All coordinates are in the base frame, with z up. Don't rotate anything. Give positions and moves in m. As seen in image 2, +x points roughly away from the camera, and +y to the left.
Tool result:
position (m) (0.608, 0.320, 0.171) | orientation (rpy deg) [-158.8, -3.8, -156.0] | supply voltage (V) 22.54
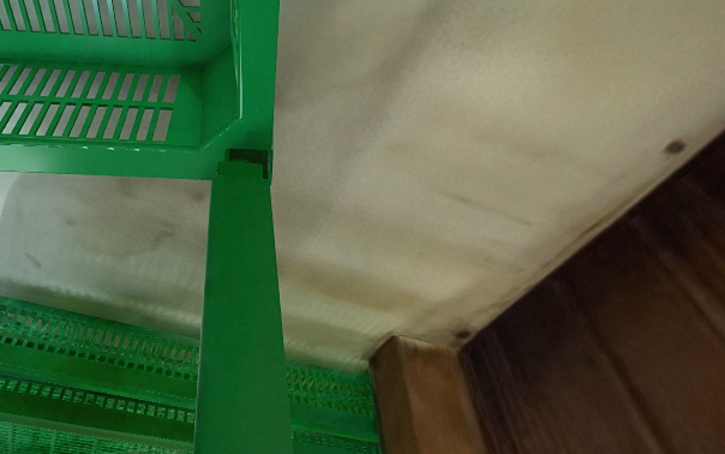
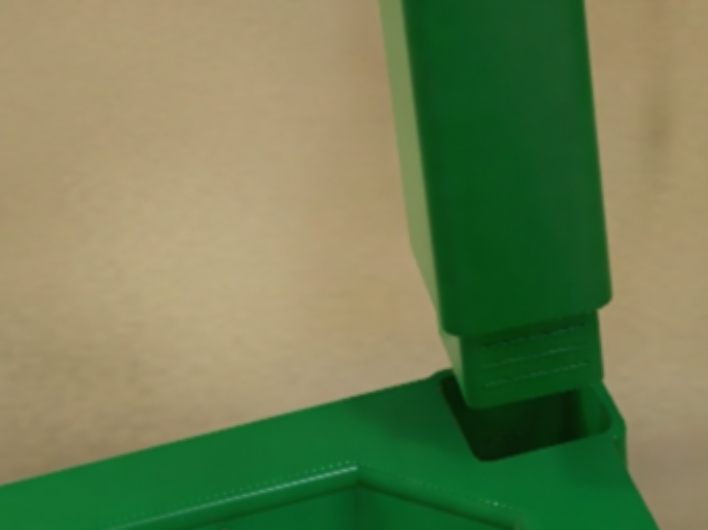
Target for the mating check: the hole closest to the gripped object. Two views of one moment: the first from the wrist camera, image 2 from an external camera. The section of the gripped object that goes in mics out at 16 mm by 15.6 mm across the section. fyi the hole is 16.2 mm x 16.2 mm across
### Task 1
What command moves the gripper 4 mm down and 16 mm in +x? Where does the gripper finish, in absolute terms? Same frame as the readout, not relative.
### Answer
(0.624, 0.320, 0.167)
